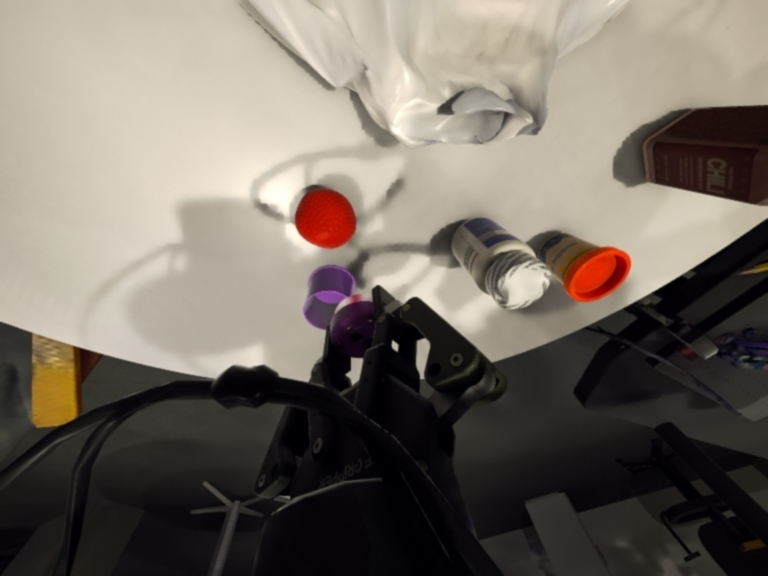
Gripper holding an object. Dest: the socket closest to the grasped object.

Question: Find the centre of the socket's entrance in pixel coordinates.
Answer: (329, 311)

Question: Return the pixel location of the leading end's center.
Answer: (360, 314)

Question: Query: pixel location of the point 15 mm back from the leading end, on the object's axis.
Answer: (362, 327)

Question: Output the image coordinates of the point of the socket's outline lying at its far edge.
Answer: (329, 329)

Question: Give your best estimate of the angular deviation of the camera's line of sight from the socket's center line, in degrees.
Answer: 38°

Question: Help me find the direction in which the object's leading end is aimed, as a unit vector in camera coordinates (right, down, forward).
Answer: [-0.16, -0.59, 0.79]

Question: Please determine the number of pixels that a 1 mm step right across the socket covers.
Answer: 1.2

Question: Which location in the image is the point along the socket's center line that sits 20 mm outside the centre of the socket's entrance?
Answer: (327, 327)

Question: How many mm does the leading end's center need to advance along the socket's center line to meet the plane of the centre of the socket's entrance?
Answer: 21.1 mm

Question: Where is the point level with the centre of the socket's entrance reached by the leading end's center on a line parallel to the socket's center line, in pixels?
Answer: (359, 298)

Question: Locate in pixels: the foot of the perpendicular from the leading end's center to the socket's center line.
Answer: (327, 328)

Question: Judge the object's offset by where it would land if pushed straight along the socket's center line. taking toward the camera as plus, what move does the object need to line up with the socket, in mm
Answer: -14.9 mm

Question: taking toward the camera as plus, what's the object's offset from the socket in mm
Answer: +14.9 mm

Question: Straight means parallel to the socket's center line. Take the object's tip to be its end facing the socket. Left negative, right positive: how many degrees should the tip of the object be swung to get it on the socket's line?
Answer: 4°

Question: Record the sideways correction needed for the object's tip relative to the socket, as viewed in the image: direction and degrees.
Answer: Right, 4°

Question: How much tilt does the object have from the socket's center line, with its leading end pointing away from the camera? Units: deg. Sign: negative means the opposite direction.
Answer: -3
